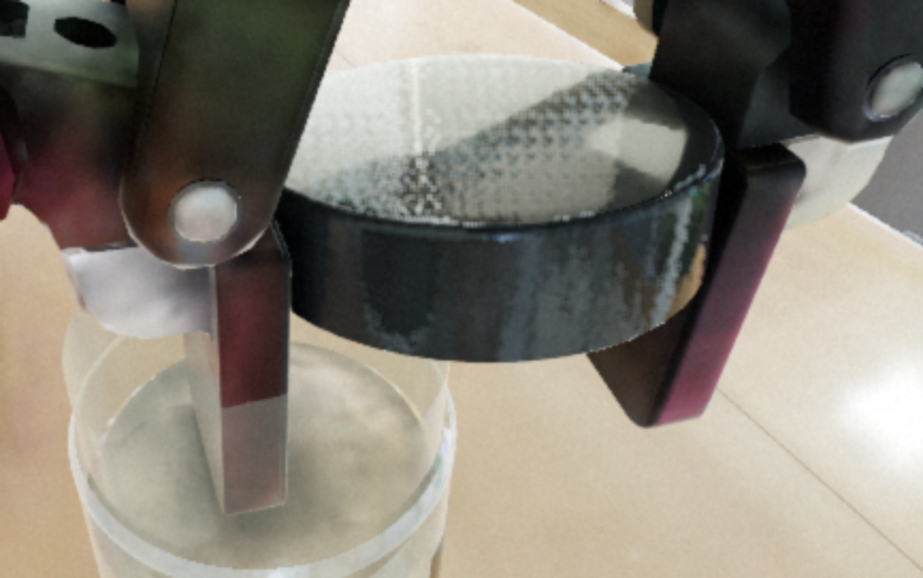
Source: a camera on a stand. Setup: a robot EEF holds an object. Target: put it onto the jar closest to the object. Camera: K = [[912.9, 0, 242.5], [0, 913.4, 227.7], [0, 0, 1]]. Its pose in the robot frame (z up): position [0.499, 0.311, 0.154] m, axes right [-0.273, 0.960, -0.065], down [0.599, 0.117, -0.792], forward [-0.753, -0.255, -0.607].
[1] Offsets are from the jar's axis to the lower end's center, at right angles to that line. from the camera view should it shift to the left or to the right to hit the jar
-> to the left
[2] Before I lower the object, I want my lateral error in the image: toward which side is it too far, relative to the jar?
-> The right.
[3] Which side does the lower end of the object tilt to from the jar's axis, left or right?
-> right
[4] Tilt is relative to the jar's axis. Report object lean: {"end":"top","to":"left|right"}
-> {"end":"top","to":"left"}
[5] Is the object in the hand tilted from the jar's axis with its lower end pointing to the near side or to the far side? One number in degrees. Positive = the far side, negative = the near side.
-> -9.6
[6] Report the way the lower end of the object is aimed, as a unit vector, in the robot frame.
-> [0.16, 0.07, -0.99]
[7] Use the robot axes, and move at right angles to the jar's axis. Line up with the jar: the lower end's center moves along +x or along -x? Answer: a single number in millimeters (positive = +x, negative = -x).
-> 12
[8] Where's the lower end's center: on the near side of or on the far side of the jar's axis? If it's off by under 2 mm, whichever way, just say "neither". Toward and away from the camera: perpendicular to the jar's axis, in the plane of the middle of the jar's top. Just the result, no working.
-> far side
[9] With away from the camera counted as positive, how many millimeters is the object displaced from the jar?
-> 9 mm
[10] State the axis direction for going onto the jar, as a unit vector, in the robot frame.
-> [0.00, 0.00, -1.00]
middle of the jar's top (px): x=254, y=327
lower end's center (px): x=465, y=235
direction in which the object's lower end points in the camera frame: [0.09, 0.88, 0.46]
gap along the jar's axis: 5 mm
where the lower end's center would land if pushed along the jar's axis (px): x=461, y=276
